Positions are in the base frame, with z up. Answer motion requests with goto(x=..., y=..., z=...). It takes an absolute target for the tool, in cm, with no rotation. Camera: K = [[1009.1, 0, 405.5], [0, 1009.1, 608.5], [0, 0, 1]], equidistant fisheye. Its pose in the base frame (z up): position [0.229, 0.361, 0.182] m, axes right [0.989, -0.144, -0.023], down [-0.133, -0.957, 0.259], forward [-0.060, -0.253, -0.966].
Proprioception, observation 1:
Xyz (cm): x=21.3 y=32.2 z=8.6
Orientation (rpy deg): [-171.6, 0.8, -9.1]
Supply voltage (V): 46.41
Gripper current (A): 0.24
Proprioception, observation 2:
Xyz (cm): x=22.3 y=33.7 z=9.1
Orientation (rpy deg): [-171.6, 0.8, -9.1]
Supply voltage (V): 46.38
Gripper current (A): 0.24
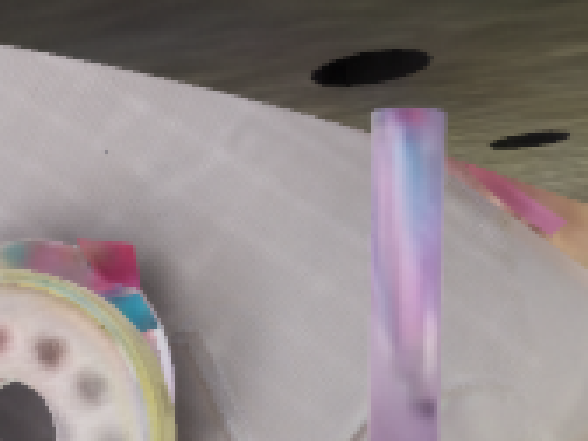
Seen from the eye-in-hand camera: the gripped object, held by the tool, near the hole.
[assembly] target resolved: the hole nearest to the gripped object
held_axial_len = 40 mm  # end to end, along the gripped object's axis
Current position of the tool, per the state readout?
x=22.3 y=33.7 z=9.1
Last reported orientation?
[-171.6, 0.8, -9.1]
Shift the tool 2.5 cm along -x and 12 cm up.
goto(x=19.8, y=33.7, z=21.1)
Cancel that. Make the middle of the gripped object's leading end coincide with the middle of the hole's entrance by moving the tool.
goto(x=22.1, y=34.0, z=9.5)
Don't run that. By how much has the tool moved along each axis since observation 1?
x=1.0 y=1.5 z=0.5
